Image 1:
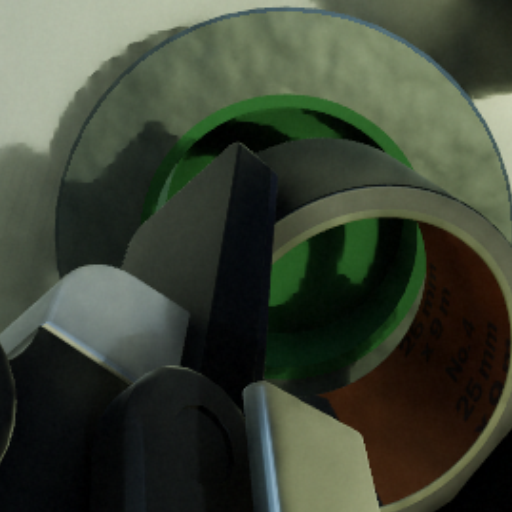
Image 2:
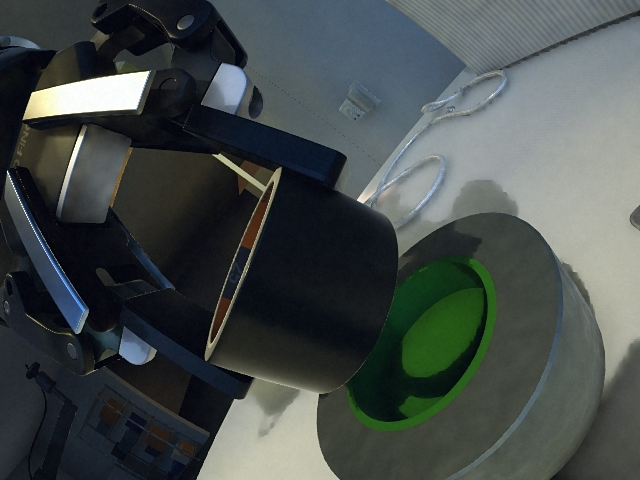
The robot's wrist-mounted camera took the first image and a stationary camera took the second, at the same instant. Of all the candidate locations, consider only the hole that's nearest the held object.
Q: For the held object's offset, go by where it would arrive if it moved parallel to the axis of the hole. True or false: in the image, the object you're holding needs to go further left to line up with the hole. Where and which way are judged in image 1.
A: True
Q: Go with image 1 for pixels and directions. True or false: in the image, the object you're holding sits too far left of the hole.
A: False
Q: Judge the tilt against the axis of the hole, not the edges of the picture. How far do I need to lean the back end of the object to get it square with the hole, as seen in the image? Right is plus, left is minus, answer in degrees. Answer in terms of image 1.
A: -13°
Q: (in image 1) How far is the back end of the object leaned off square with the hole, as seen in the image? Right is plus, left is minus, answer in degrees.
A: 13°
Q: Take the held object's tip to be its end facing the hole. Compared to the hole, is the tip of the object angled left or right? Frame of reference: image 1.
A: Left.
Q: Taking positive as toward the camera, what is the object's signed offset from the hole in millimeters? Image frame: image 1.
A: +1 mm
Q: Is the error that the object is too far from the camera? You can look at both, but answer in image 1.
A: No
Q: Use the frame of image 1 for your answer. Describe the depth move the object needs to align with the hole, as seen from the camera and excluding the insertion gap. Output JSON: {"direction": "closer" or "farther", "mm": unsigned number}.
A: {"direction": "farther", "mm": 1}
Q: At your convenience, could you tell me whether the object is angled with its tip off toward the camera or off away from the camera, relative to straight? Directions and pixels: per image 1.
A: Toward
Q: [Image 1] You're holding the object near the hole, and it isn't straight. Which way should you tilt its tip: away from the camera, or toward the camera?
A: away
